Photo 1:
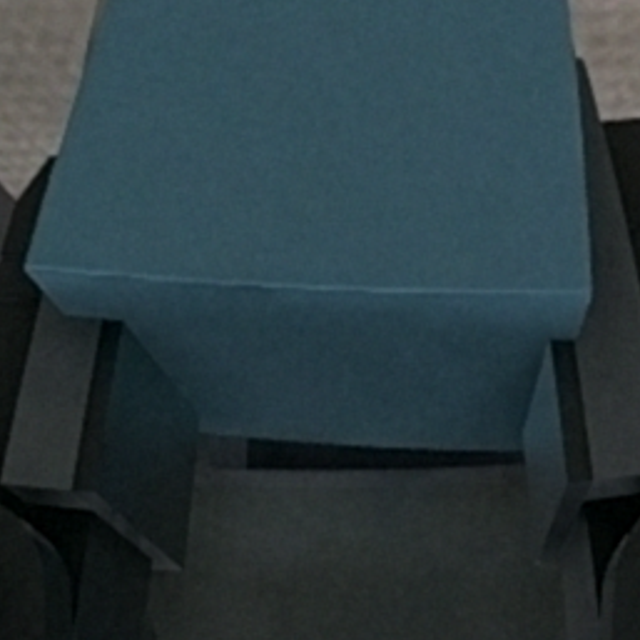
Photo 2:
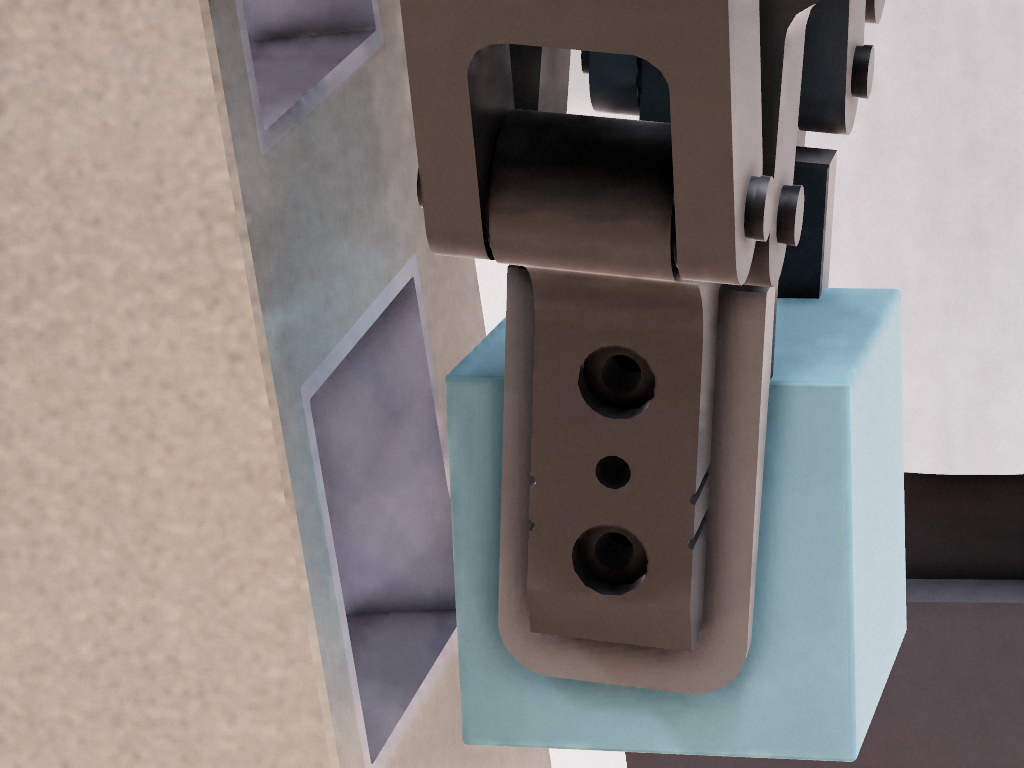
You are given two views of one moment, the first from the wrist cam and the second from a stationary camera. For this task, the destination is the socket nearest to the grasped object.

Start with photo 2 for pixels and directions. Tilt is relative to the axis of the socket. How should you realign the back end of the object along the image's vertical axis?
Tilt it up
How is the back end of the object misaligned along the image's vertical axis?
Tilted down
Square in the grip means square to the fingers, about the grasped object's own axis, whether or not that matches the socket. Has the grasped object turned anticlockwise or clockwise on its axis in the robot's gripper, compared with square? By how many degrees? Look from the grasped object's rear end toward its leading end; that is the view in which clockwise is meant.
5° clockwise
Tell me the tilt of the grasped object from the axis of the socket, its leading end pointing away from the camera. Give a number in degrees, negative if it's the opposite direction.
-2
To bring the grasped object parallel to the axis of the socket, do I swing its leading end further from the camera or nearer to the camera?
further
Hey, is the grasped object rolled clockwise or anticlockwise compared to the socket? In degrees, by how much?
4° clockwise
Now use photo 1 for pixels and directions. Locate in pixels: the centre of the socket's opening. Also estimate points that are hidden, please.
[373, 316]
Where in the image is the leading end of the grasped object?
[363, 284]
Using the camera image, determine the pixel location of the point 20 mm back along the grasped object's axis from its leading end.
[343, 181]
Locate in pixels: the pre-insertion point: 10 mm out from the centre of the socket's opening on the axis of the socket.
[365, 285]
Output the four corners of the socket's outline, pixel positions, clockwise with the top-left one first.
[224, 184], [523, 169], [547, 462], [204, 468]
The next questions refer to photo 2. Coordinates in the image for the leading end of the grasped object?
[499, 505]
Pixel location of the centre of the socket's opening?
[393, 511]
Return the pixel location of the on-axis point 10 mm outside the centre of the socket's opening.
[496, 505]
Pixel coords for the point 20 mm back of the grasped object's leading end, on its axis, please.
[711, 511]
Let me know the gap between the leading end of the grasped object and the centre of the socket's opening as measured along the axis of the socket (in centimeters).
1.02
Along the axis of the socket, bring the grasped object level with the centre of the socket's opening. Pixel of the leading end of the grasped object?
[394, 511]
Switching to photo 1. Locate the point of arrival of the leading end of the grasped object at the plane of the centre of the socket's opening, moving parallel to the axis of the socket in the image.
[371, 315]
